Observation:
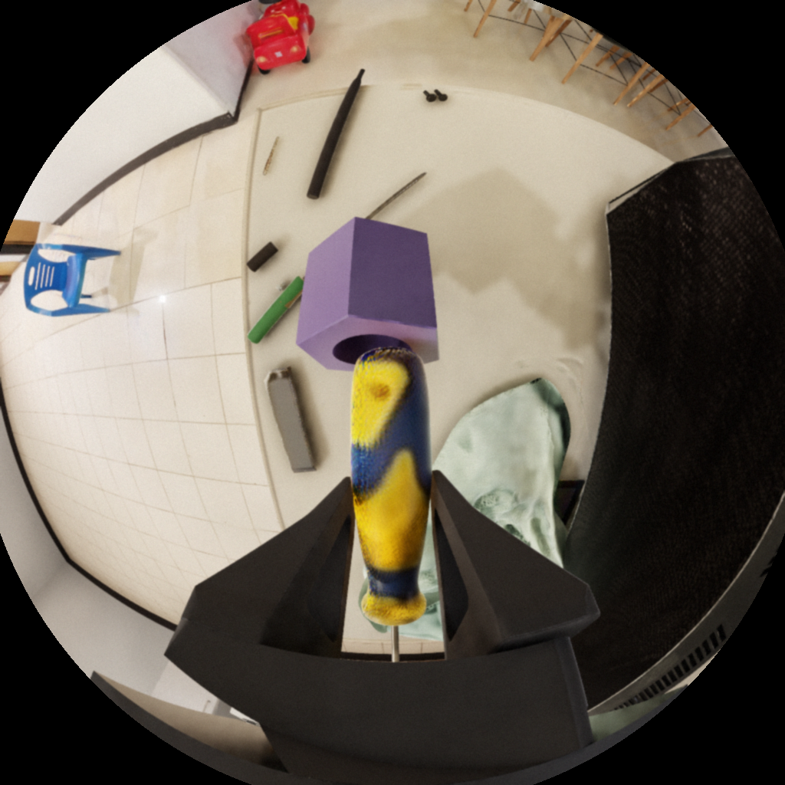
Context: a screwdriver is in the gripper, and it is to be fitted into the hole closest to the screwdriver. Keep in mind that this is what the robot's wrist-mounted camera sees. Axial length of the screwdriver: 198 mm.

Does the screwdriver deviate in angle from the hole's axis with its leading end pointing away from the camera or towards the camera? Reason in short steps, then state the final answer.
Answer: If it were straight, the screwdriver would be seen about 68° from end-on
It's seen about 72° from end-on
Its tail end leans 72 - 68 = 4° away from the camera, so its leading end points towards the camera
So: towards
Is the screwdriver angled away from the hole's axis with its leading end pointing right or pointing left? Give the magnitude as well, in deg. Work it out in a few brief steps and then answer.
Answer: Leading end at (389,352)
50 mm back along its center line: (392,481)
If it were straight, that would be at (391,482)
The difference has a component of 0.9 px right
At about 2.71 px/mm, that's 0.9 / 2.71 = 0.3 mm
Its tail end leans asin(0.3 / 50) = 0° that way
So: 0°
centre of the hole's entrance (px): (372,352)
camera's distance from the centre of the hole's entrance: 11.7 cm
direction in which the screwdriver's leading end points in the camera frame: [-0.02, -0.98, 0.17]
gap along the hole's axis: 1.3 mm
